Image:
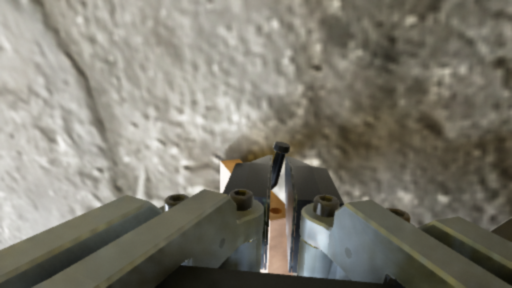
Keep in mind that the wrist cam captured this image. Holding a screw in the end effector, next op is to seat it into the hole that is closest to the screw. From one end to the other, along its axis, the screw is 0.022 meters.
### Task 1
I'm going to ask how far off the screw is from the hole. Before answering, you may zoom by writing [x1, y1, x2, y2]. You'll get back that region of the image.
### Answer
[210, 130, 310, 230]
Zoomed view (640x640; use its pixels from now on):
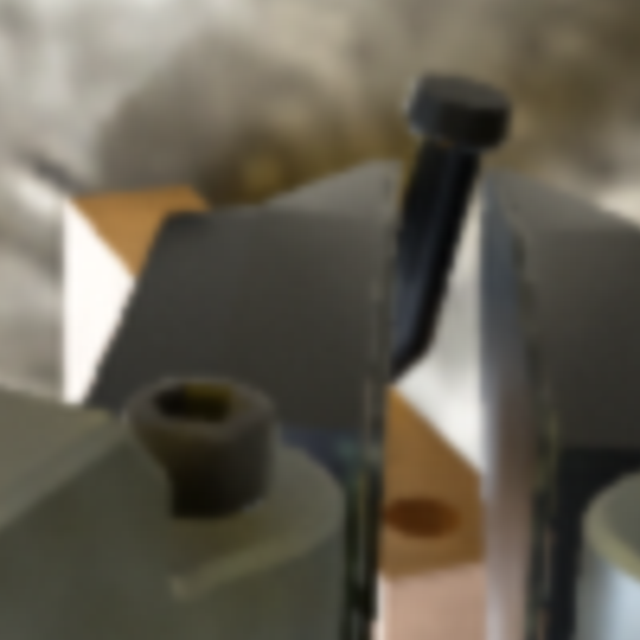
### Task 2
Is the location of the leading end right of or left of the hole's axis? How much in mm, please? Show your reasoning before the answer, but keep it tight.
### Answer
Leading end at [389, 381], hole at [421, 517]
Gap along the axis ≈ 4.9 mm
Pushed straight in, it lands at [387, 443]
Its miss has a component of 37.8 px left
Scale that way ≈ 14.59 px/mm
Offset = 37.8 / 14.59 = 2.6 mm
So: Left, 2.6 mm
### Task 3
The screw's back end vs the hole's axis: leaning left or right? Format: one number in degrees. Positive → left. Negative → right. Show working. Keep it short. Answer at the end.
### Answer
Leading end at [389, 381]
20 mm back along its center line: [457, 118]
If it were straight, that would be at [401, 110]
The difference has a component of 56.1 px right
At about 14.85 px/mm, that's 56.1 / 14.85 = 3.8 mm
Its back end leans asin(3.8 / 20) = 11° that way, so its leading end points left
So: -11
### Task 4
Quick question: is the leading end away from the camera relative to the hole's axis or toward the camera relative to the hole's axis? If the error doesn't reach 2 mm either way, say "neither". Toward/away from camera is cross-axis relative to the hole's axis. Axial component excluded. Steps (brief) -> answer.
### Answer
Leading end at [389, 381], hole at [421, 517]
Gap along the axis ≈ 4.9 mm
Pushed straight in, it lands at [387, 443]
Its miss has a component of 71.3 px away from the camera
Scale that way ≈ 6.98 px/mm
Offset = 71.3 / 6.98 = 10.2 mm
So: Away
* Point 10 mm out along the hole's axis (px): [428, 379]
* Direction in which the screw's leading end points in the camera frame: [-0.21, 0.93, 0.30]
